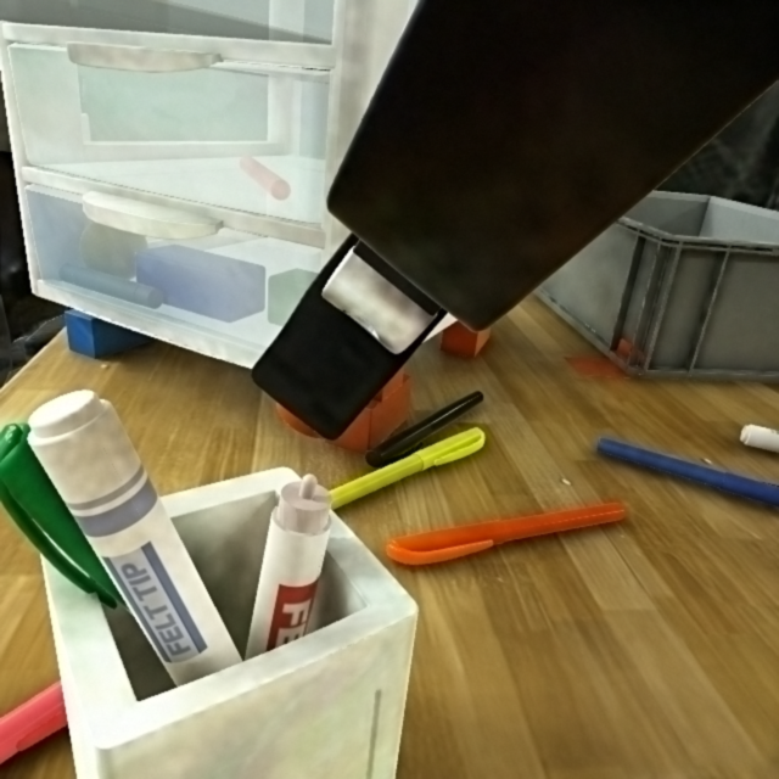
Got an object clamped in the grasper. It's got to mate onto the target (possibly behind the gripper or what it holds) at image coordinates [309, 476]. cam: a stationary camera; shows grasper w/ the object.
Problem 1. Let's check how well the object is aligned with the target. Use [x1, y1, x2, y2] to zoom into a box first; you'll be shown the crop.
[210, 350, 370, 510]
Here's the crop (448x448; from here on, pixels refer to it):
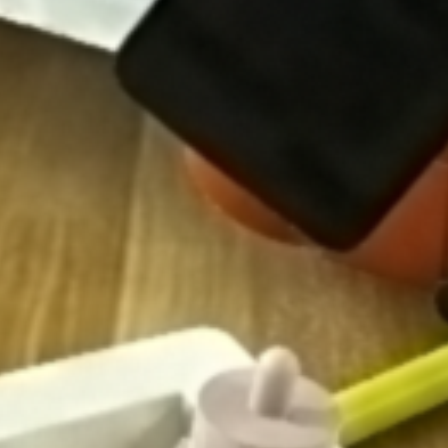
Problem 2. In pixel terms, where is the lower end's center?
(281, 182)
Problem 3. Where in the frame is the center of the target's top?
(277, 352)
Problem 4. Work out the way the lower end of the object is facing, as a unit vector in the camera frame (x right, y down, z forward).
[-0.43, 0.77, 0.47]
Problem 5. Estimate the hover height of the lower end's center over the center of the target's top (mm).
15.8 mm
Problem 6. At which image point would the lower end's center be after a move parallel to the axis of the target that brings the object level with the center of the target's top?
(274, 354)
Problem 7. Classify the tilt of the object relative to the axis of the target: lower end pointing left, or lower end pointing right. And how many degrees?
left, 20 degrees
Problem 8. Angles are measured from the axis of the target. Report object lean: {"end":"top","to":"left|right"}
{"end":"top","to":"right"}
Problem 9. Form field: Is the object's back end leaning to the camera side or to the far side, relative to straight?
The back end leans 9° to the camera side.
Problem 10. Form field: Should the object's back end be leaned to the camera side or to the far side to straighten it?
The back end should be leaned 9° to the far side.
